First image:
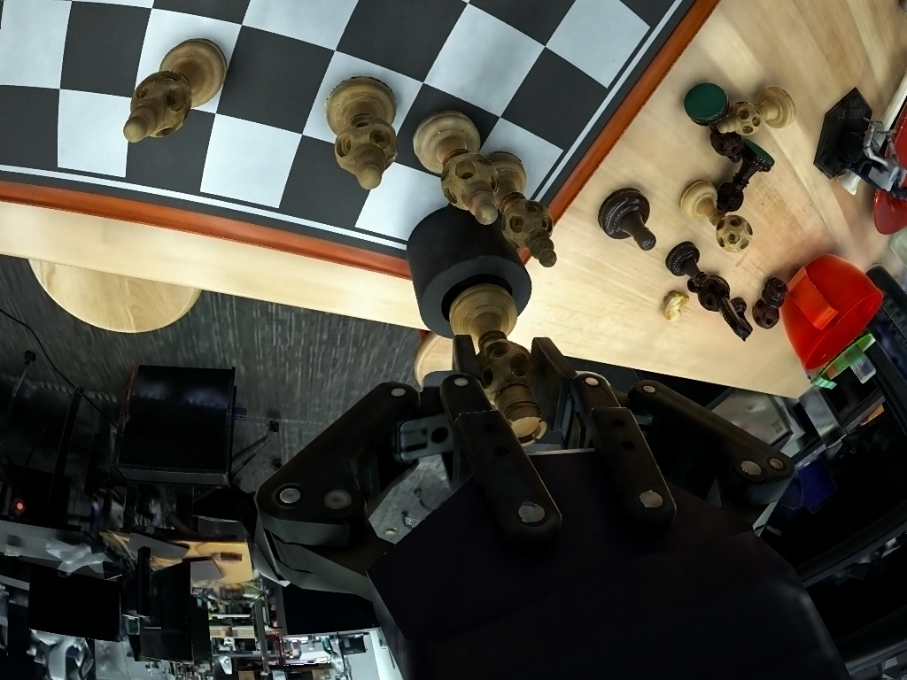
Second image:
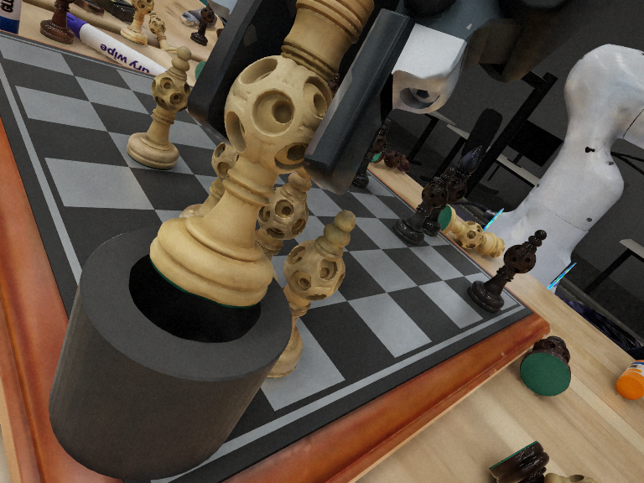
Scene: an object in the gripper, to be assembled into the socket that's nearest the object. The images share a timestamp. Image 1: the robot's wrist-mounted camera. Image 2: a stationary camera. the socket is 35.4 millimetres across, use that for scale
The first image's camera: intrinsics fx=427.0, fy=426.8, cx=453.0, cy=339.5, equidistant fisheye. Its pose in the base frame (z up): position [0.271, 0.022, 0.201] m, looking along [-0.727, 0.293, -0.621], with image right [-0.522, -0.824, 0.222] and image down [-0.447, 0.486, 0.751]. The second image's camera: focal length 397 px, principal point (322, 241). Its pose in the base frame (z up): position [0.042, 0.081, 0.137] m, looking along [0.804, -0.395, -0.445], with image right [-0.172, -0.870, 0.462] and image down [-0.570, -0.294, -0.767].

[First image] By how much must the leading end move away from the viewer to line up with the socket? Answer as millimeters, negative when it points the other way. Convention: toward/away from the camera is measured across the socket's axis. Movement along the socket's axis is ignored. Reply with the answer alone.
-0.2

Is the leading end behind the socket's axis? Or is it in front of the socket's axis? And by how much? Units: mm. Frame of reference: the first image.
0.2 mm behind

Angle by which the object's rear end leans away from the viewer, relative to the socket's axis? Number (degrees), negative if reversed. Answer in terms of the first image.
-14

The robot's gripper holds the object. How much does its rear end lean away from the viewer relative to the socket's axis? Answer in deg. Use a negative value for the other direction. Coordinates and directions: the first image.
-14

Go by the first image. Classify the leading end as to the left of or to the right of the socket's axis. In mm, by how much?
0.4 mm right
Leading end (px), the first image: (481, 311)
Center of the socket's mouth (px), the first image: (477, 302)
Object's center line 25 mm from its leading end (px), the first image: (493, 343)
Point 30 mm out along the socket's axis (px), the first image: (495, 350)
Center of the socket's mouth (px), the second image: (199, 290)
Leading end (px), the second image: (208, 274)
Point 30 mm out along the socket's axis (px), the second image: (241, 199)
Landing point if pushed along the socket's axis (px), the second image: (200, 291)
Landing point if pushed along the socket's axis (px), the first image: (478, 302)

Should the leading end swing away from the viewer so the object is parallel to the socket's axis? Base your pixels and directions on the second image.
Yes
